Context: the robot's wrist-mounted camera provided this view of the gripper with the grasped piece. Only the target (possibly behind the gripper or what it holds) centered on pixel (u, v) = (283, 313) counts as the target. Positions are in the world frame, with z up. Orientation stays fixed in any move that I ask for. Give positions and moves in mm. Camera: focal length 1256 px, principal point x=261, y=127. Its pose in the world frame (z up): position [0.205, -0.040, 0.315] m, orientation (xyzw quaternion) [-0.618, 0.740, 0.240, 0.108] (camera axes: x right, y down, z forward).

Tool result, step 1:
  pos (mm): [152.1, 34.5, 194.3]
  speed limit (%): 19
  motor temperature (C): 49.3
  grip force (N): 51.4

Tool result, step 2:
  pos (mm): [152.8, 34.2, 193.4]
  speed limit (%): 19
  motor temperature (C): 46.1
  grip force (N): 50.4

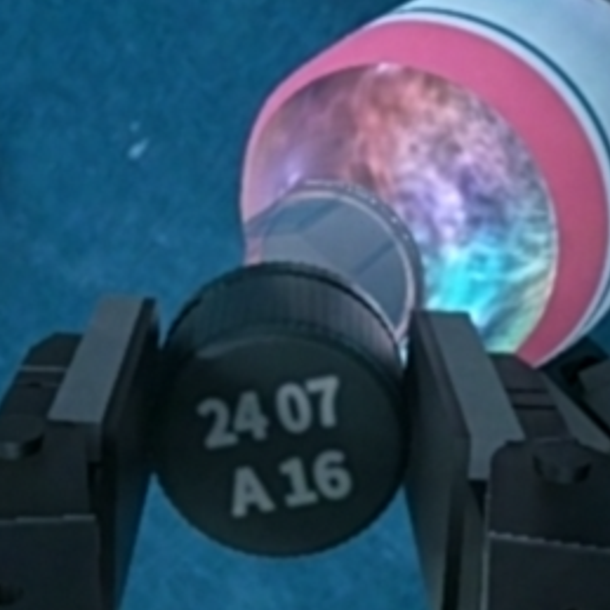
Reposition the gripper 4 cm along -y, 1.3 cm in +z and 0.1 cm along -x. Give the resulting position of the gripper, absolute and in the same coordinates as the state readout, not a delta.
[151.8, -5.8, 206.4]
